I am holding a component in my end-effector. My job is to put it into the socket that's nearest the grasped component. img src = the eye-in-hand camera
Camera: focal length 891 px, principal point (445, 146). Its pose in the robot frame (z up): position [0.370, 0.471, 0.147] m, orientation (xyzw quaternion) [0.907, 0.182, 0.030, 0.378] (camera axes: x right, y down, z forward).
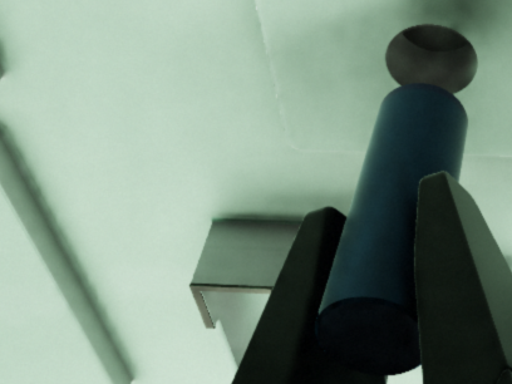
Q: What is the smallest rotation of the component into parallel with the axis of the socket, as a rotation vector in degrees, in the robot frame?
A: [5, 4, 0]
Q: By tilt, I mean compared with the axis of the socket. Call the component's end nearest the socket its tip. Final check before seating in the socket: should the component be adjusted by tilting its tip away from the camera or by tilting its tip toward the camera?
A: It should be adjusted by tilting its tip 6° toward the camera.
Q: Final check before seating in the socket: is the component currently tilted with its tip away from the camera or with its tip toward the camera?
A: It is tilted with its tip 6° away from the camera.
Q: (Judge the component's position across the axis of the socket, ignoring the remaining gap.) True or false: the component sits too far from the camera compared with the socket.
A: True
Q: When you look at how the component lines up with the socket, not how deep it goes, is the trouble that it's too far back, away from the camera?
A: Yes
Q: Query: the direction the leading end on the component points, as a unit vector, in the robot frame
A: [0.07, -0.08, -0.99]
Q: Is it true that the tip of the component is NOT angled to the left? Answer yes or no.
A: yes
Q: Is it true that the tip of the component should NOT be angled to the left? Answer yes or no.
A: no
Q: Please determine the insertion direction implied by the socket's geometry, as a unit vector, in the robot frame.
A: [0.00, 0.00, -1.00]
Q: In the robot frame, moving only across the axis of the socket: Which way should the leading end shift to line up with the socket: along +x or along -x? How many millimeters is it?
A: 0 mm
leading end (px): (423, 118)
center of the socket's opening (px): (431, 62)
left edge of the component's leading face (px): (379, 110)
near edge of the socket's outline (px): (437, 25)
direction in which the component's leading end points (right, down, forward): [0.12, -0.62, 0.78]
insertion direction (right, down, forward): [0.08, -0.70, 0.71]
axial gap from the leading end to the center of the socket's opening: 13 mm
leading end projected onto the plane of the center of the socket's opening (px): (430, 69)
